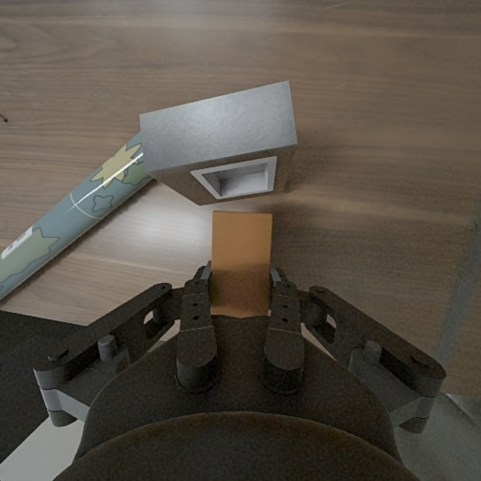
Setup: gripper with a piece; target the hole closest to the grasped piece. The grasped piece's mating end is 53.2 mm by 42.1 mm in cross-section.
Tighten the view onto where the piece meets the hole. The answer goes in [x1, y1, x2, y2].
[90, 60, 360, 330]
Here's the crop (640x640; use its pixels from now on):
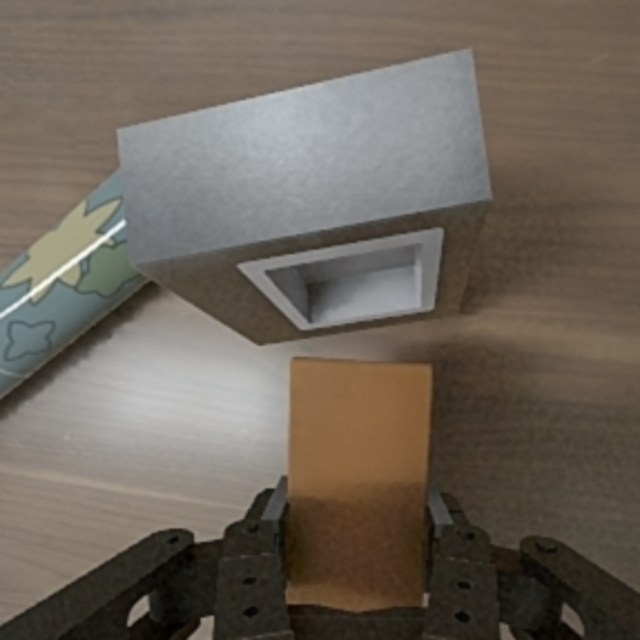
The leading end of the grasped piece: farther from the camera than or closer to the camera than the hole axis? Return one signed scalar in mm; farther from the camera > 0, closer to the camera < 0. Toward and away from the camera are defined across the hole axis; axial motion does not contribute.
1
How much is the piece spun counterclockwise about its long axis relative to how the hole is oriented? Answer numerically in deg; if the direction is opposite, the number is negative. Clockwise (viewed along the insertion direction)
-8
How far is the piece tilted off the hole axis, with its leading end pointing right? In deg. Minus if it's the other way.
10
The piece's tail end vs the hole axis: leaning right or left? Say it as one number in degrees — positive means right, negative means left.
-10
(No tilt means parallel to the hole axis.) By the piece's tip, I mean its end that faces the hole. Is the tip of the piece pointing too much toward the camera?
Yes
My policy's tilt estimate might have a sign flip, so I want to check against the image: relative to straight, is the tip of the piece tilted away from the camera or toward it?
The tip is tilted toward the camera.
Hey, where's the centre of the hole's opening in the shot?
(354, 291)
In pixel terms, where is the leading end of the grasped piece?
(361, 365)
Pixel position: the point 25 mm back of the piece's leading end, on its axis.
(356, 436)
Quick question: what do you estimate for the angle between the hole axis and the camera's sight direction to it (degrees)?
70
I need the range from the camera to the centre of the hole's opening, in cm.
16.0 cm
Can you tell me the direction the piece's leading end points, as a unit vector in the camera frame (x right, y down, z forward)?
[0.06, -0.99, -0.08]
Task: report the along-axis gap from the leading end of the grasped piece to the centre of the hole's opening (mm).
26
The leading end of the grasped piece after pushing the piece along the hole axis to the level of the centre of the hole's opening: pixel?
(352, 292)
